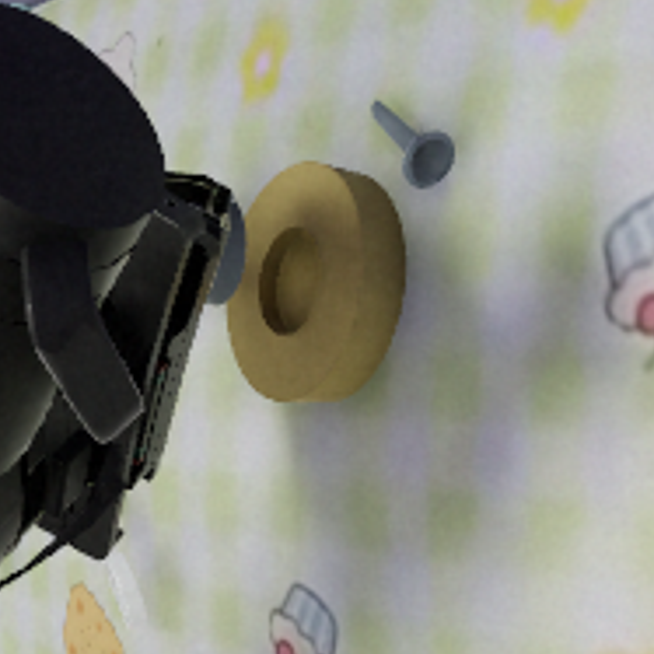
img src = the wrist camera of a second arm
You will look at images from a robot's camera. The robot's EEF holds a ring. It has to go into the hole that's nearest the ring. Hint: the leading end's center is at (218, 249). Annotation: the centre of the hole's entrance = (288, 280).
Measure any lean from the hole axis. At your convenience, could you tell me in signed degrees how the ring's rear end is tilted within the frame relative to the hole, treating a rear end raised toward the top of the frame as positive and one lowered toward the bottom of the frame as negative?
-7°
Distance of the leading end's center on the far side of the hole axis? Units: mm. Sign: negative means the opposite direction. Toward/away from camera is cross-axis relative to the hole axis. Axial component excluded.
-1.6
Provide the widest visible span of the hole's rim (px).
109
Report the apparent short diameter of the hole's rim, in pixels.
60
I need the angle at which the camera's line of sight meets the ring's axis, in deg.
56
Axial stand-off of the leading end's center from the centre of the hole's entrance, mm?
36.2 mm
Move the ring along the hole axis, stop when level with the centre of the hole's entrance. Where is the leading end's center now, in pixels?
(294, 261)
